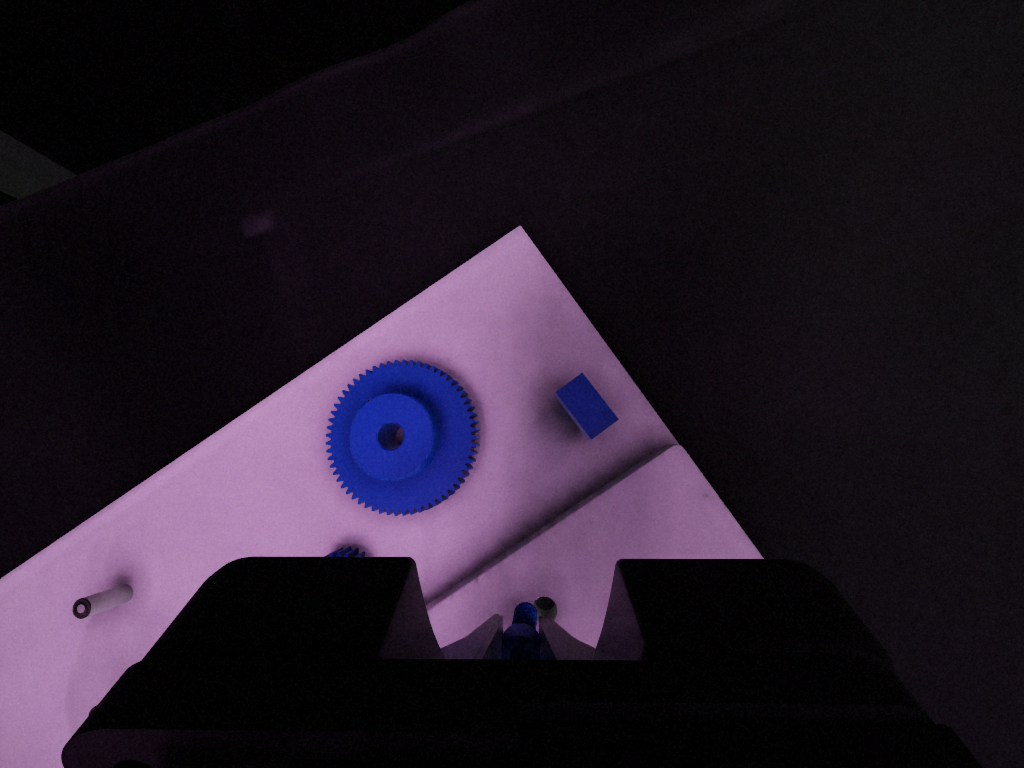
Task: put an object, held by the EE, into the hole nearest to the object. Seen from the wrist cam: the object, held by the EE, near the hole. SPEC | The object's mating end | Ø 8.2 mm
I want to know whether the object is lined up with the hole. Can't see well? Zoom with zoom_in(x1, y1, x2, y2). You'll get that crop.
zoom_in(480, 580, 580, 680)
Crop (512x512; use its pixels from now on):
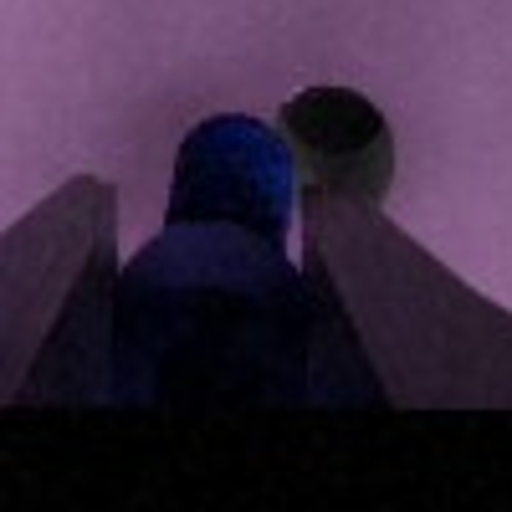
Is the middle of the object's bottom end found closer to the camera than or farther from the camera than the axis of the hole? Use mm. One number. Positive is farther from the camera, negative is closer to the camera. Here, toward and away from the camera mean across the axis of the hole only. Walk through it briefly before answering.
Leading end at (234, 170), hole at (329, 154)
Gap along the axis ≈ 6.9 mm
Pushed straight in, it lands at (241, 135)
Its miss has a component of 1.3 px closer to the camera
Scale that way ≈ 14.64 px/mm
Offset = 1.3 / 14.64 = 0.1 mm
=> -0.1
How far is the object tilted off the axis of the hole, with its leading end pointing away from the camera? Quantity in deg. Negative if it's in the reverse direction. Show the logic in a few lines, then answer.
If it were straight, the object would be seen about 20° from end-on
It's seen about 25° from end-on
Its rear end leans 25 - 20 = 5° farther from the camera, so its leading end points closer to the camera
=> -5
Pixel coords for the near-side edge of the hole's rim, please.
(338, 87)
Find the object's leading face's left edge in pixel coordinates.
(175, 159)
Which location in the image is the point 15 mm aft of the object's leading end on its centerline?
(217, 282)
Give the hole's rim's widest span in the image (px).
135
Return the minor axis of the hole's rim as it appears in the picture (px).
125
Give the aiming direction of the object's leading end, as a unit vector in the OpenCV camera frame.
[0.10, 0.03, 0.99]
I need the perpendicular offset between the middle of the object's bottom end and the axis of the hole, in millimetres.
6.4
